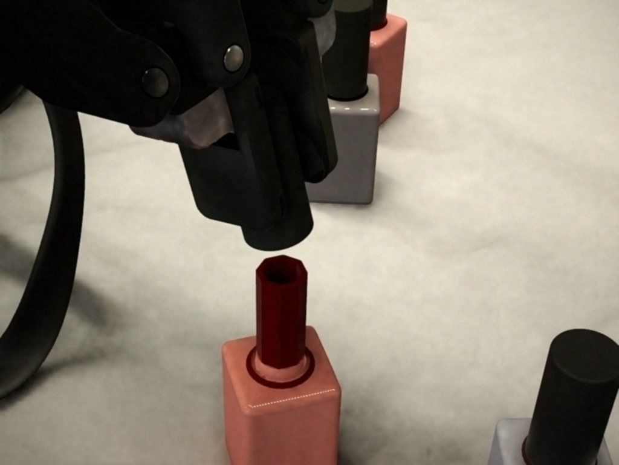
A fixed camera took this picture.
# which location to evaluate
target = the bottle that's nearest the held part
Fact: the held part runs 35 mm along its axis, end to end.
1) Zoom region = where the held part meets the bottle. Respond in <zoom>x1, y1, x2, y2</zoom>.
<zoom>160, 170, 310, 320</zoom>
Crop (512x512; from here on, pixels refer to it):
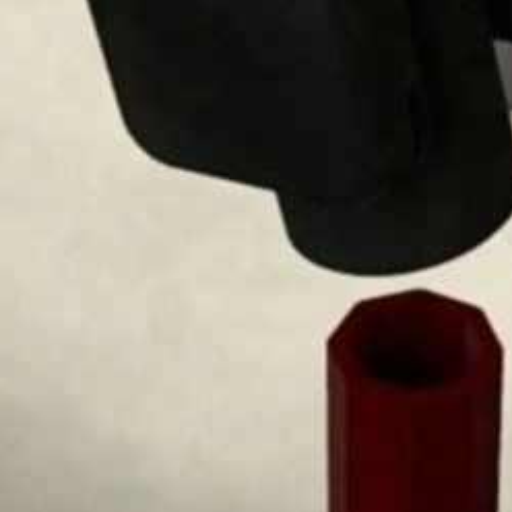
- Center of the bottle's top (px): (415, 345)
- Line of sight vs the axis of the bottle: 48.2 degrees
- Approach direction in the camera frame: [-0.03, 0.77, 0.64]
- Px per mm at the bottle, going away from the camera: 9.3
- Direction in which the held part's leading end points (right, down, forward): [0.19, 0.80, 0.58]
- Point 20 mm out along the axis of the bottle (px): (418, 127)
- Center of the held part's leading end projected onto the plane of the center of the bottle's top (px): (403, 358)
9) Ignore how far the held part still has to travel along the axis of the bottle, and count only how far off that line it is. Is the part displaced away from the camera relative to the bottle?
No
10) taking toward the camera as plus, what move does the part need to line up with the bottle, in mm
-1.3 mm
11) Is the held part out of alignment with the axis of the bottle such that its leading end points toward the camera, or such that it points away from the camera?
Toward
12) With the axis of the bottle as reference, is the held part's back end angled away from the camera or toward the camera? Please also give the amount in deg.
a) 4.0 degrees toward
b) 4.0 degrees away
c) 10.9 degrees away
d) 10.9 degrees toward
b
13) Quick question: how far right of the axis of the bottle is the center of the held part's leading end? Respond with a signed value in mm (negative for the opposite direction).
-0.8
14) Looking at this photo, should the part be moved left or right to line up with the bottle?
It should be moved right.
